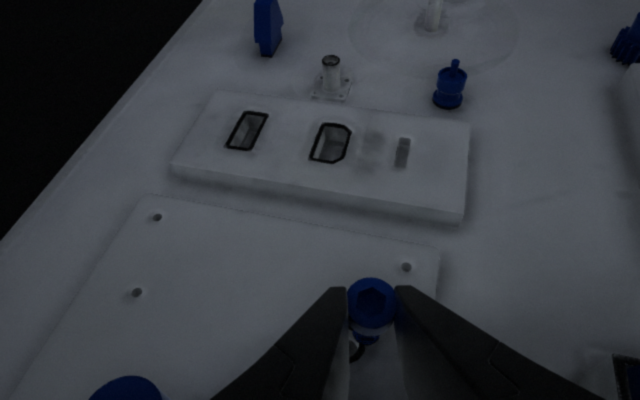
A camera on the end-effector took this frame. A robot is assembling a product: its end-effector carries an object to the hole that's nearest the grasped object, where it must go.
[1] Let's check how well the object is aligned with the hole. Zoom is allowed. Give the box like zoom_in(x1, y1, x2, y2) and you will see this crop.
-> zoom_in(300, 230, 440, 370)
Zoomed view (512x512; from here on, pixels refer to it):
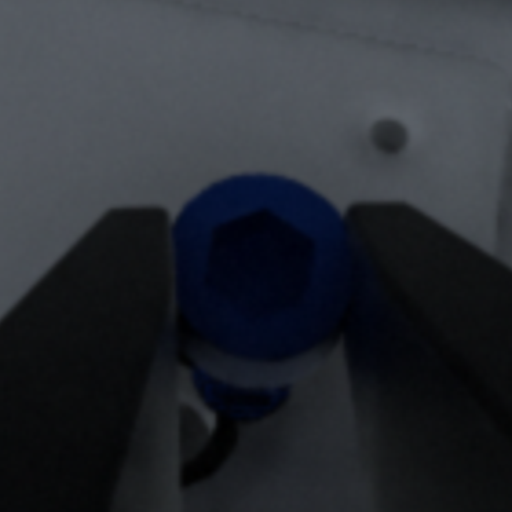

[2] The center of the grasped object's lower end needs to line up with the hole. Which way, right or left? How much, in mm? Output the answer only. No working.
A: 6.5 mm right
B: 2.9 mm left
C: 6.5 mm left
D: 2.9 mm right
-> C

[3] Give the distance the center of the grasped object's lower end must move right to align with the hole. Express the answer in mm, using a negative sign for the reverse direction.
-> -6.5

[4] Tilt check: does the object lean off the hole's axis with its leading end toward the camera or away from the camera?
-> away

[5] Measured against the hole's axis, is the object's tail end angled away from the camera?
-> no

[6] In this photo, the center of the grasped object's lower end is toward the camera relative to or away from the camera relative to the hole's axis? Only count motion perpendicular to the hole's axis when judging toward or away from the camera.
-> away

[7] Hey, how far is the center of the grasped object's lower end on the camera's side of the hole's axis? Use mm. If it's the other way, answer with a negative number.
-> -2.7

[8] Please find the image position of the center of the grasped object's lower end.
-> (242, 371)

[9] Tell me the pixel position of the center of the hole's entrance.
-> (157, 411)

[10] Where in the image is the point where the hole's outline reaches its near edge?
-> (153, 470)

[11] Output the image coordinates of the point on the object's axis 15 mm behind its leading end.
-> (251, 318)

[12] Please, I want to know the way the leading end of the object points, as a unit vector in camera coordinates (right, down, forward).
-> [0.05, 0.51, 0.86]

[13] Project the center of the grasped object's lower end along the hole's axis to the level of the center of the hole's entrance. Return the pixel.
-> (241, 384)

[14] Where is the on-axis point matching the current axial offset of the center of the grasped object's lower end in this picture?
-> (157, 399)
